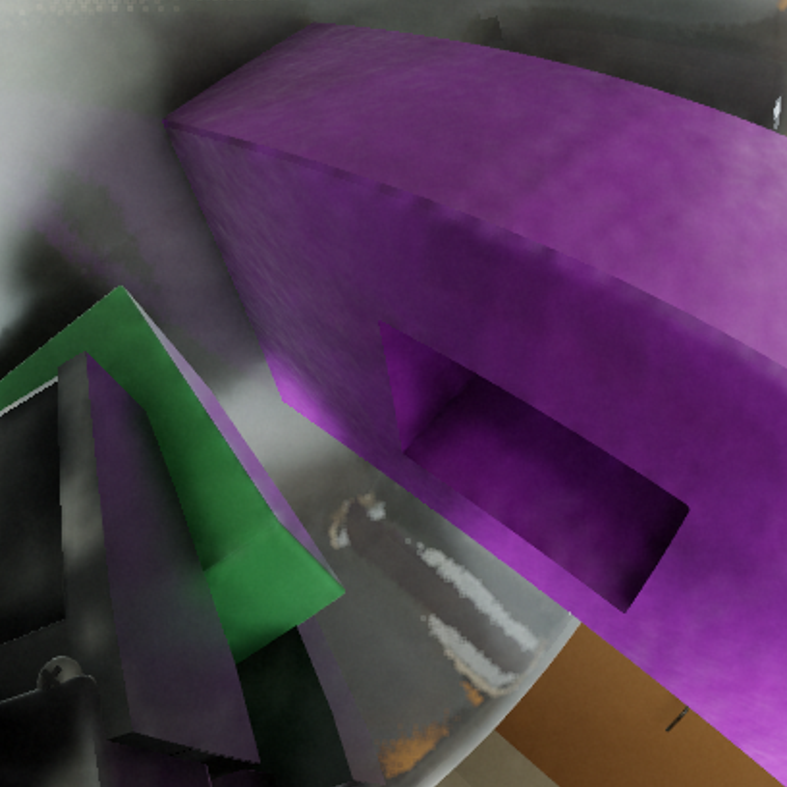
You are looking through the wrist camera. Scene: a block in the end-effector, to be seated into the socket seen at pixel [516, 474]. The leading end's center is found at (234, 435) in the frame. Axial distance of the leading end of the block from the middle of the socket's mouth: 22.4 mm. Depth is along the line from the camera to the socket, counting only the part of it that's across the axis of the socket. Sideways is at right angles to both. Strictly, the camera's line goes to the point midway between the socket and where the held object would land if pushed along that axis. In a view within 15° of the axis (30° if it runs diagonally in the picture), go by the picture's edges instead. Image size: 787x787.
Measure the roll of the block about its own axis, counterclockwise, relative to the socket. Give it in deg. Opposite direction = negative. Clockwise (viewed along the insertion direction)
-2
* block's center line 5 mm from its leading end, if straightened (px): (202, 464)
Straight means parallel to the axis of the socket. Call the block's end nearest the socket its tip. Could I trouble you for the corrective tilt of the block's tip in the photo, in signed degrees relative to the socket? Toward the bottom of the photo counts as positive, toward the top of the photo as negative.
-8°
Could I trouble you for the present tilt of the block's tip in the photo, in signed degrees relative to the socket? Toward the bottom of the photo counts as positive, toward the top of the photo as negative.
+8°
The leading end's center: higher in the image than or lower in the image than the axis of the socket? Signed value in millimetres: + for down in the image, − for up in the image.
-27.6
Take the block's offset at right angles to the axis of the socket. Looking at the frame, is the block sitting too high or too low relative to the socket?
Too high
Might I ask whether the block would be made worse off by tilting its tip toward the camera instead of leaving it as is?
Yes
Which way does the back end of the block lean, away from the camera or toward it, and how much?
Away from the camera, 13 degrees.
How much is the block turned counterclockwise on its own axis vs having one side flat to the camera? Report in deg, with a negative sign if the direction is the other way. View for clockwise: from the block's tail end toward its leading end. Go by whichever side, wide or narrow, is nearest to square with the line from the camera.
36
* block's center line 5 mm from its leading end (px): (199, 461)
